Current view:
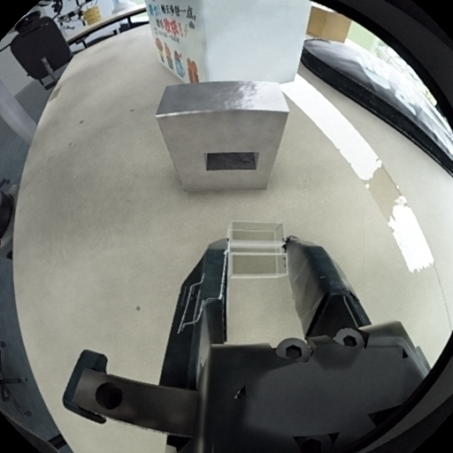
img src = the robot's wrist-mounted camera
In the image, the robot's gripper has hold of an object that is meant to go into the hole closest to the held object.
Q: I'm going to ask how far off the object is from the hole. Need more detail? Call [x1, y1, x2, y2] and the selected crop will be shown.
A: [140, 110, 340, 310]
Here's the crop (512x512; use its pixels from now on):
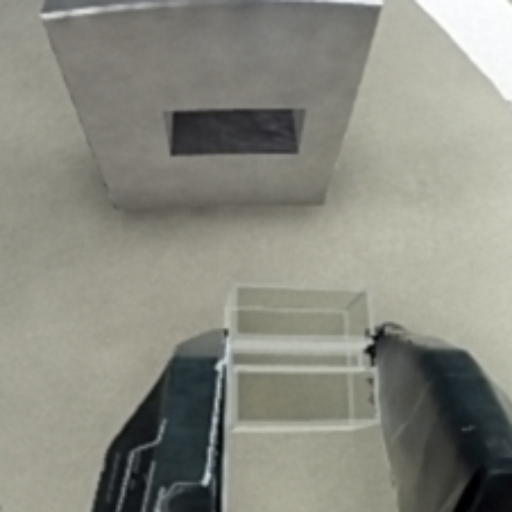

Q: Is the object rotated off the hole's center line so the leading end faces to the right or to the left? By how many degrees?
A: right, 1°

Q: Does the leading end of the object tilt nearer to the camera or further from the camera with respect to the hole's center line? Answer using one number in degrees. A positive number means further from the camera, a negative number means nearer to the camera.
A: -1

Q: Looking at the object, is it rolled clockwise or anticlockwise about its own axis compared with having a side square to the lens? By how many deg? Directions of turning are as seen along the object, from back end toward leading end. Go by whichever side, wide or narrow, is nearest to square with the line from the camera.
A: clockwise, 14°

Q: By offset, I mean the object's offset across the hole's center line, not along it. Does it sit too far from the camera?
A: Yes.

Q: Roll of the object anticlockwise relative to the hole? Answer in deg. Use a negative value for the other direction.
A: -6

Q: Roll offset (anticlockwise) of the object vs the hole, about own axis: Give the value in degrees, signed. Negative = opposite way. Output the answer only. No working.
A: -6

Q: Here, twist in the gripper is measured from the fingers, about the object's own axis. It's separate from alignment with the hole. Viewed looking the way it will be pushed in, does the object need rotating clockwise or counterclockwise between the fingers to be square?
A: counterclockwise

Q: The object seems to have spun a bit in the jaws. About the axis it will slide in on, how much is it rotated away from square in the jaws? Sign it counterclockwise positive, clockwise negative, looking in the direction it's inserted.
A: -6°

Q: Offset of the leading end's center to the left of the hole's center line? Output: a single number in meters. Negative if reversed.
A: -0.011

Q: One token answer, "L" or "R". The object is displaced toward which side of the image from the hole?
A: R
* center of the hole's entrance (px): (234, 133)
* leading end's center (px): (294, 296)
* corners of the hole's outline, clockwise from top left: (162, 111), (306, 109), (298, 154), (170, 156)
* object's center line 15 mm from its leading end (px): (297, 366)
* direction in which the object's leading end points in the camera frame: [0.00, -0.95, 0.32]
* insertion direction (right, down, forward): [-0.01, -0.94, 0.34]
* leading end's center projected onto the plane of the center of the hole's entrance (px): (284, 160)
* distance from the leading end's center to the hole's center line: 0.016 m
